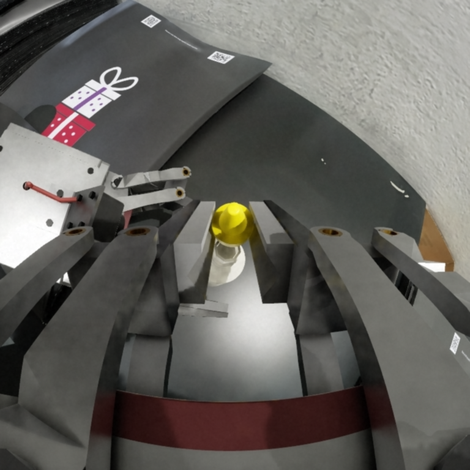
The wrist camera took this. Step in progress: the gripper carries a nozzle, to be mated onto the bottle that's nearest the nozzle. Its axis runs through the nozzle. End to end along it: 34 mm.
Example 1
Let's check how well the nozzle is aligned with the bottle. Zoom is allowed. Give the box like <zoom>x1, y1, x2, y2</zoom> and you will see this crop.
<zoom>160, 170, 280, 290</zoom>
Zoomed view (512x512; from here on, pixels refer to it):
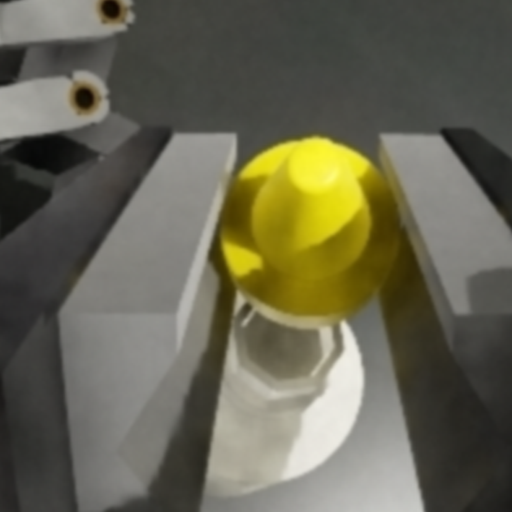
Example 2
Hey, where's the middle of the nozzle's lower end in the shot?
(308, 247)
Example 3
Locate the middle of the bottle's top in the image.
(288, 334)
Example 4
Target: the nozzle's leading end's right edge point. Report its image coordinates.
(390, 248)
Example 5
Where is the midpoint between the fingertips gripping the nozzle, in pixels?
(307, 213)
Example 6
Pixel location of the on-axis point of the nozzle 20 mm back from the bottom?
(312, 204)
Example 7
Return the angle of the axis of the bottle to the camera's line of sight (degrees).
13
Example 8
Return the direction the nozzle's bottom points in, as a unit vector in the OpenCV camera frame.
[-0.03, 0.18, 0.98]
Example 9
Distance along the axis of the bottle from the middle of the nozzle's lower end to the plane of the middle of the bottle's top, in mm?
Can't tell exactly from nearly end-on: roughly 10 to 24 mm. A look from the side would help.
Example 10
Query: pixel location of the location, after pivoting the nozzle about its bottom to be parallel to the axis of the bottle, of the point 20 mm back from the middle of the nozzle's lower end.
(339, 194)
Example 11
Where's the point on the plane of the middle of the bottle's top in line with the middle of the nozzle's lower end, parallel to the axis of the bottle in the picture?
(291, 275)
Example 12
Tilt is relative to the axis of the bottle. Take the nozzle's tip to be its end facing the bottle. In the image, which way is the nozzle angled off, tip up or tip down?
Tip up
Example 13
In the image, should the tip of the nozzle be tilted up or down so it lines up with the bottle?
down
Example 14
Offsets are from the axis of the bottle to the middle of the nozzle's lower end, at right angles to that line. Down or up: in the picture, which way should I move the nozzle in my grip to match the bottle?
down
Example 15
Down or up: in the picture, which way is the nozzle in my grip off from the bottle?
up
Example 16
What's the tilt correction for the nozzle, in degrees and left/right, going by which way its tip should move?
8° left
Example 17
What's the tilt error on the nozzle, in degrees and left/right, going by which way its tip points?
8° right
